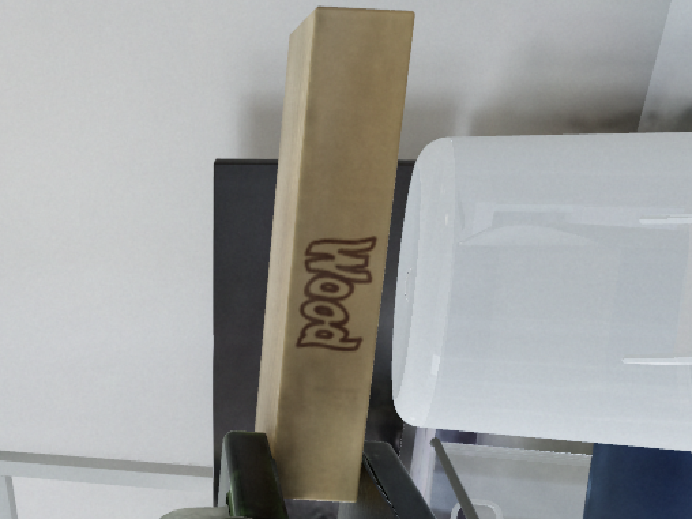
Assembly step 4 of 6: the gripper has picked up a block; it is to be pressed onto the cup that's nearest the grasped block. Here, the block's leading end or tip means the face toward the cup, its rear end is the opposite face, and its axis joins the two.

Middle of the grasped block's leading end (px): (366, 267)
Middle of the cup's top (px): (405, 284)
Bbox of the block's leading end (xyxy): [328, 9, 416, 503]
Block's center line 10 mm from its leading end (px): (306, 264)
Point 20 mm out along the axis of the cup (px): (276, 279)
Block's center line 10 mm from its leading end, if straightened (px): (305, 265)
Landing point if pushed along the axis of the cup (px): (403, 268)
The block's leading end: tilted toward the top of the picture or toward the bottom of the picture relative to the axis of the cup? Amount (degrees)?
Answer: Down, 1°
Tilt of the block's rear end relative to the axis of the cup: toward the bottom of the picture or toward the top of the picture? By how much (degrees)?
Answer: Up, 1°
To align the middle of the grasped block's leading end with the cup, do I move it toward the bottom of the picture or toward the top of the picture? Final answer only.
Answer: Down
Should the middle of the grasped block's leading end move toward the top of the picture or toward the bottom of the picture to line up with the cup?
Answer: Down
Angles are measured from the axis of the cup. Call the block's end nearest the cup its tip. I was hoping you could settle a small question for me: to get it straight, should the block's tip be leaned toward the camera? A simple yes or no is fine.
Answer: Yes
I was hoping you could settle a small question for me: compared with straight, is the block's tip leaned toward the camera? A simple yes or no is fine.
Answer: No
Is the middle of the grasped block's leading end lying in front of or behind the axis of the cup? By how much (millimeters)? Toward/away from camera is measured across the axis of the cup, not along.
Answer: Can't tell exactly from this view: somewhere between 2.0 mm behind and 14.0 mm behind. A closer look or another angle would help.
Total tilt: 11°
